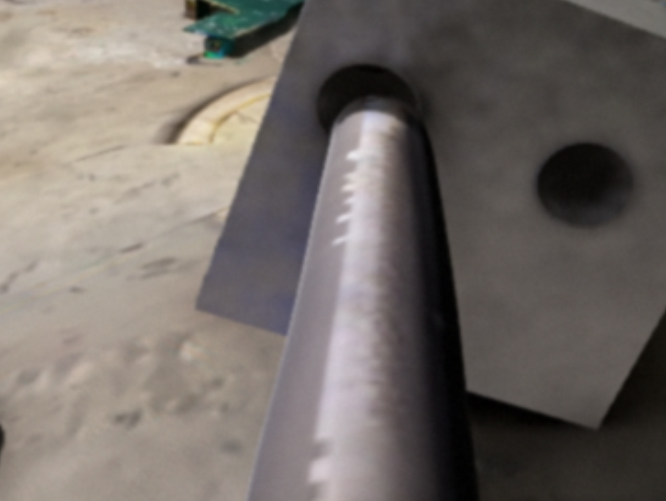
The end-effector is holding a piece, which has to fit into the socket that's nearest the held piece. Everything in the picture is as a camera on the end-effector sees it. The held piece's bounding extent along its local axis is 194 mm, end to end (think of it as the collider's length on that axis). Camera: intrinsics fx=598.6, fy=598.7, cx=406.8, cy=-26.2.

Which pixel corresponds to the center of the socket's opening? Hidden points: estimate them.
(366, 110)
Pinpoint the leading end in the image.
(380, 138)
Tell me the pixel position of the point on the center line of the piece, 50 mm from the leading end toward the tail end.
(378, 327)
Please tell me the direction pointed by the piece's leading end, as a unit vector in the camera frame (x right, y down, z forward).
[-0.04, -0.13, 0.99]
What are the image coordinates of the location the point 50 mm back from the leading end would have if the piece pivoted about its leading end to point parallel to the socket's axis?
(371, 367)
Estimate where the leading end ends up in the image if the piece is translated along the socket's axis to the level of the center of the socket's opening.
(380, 135)
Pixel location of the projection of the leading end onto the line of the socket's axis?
(366, 112)
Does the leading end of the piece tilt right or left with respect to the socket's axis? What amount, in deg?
Left, 0.5 degrees
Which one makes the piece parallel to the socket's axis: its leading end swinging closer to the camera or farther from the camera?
Closer
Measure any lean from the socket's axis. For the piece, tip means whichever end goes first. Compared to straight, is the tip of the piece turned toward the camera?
No
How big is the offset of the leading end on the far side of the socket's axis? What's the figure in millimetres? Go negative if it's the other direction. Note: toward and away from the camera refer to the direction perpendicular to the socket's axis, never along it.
+5.1
